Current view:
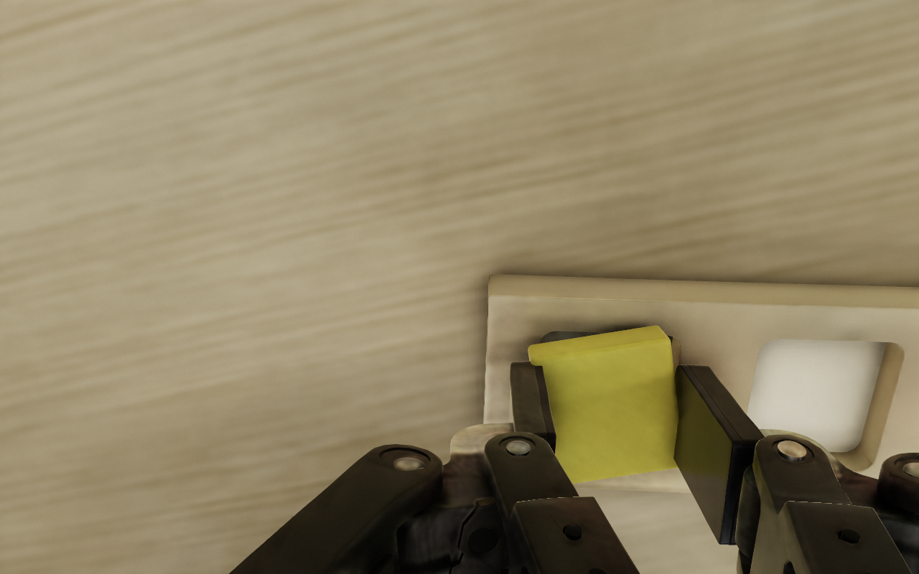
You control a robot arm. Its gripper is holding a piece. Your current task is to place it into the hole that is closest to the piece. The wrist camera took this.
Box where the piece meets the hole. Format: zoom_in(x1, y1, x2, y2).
zoom_in(440, 240, 700, 500)
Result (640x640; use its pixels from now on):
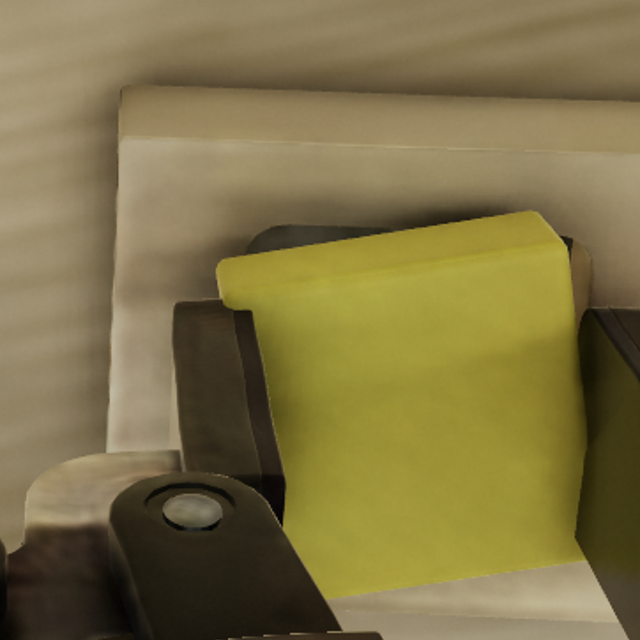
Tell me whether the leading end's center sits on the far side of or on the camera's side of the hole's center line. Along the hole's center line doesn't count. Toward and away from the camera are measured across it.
Camera's side
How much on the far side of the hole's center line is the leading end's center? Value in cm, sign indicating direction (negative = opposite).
-0.49
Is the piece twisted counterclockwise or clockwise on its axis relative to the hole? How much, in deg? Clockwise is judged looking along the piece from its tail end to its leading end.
Counterclockwise, 11°
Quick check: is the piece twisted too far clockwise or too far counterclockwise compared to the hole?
counterclockwise
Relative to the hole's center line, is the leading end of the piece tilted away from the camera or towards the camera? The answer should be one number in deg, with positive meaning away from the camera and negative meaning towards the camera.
+8
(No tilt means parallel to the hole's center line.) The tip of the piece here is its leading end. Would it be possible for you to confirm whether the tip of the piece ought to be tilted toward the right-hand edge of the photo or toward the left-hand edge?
It ought to be tilted toward the right-hand edge.
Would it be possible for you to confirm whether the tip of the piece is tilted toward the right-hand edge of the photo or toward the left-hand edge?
It is tilted toward the left-hand edge.
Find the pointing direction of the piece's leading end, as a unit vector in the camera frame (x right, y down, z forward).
[0.01, -0.24, 0.97]
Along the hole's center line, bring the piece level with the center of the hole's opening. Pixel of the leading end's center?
(388, 353)
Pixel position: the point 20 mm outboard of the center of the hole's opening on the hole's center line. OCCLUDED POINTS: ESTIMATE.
(433, 511)
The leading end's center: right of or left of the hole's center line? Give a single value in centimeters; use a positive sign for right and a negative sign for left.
-0.05
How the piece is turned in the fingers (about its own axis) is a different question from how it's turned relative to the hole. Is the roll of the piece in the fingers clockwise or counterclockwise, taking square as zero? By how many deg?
Counterclockwise, 10°
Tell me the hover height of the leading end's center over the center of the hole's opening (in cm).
0.60 cm
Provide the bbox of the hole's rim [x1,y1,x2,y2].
[222, 222, 600, 553]
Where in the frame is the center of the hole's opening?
(403, 394)
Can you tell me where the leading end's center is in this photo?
(396, 385)
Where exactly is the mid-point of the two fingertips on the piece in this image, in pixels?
(405, 398)
